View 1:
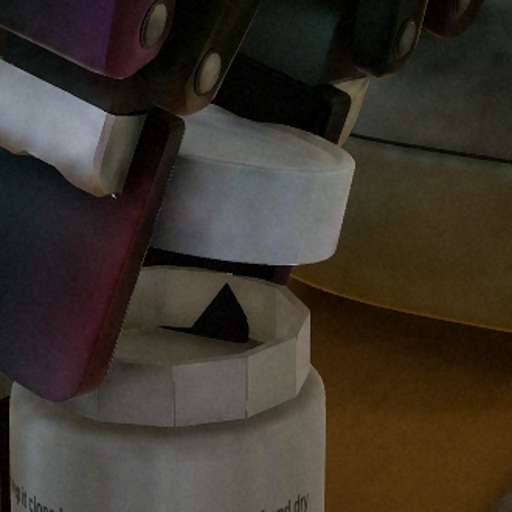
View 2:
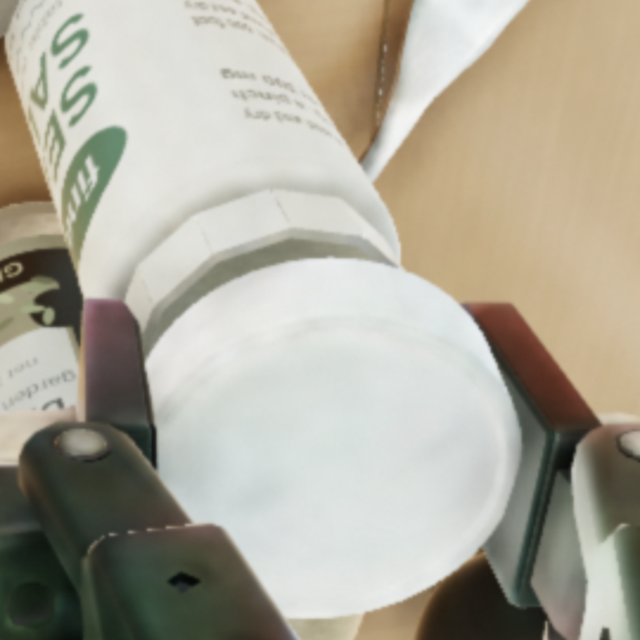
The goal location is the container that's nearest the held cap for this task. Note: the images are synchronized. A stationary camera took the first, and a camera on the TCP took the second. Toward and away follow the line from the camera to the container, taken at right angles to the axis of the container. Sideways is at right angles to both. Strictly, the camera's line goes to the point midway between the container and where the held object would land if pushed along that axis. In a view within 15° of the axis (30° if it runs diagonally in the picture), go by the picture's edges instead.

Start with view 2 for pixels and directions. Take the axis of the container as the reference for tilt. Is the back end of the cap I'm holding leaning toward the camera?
Yes.
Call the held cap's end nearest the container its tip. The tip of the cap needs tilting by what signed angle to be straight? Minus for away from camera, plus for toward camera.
+12.0°
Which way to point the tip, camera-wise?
Toward the camera.
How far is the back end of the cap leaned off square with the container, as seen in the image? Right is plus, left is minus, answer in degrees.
-7.3°
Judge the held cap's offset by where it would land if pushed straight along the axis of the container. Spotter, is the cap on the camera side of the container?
Yes
